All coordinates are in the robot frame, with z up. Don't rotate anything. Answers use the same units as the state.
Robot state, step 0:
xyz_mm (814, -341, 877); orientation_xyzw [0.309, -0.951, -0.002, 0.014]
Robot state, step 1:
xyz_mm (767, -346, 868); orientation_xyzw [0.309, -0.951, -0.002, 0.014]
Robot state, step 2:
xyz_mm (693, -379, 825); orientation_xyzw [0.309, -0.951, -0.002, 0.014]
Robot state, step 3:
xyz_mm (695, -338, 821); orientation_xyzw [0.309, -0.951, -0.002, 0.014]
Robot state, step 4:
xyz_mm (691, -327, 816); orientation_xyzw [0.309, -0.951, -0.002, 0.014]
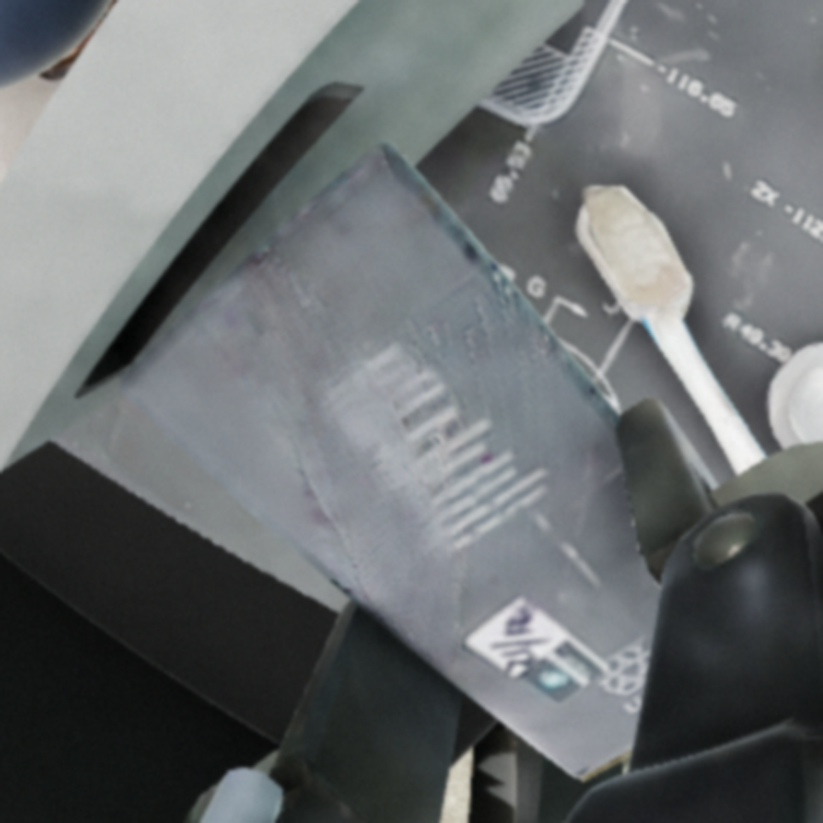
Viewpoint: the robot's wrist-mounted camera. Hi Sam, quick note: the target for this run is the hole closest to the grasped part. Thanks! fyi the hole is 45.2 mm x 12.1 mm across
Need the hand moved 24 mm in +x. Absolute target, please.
(715, -327, 816)
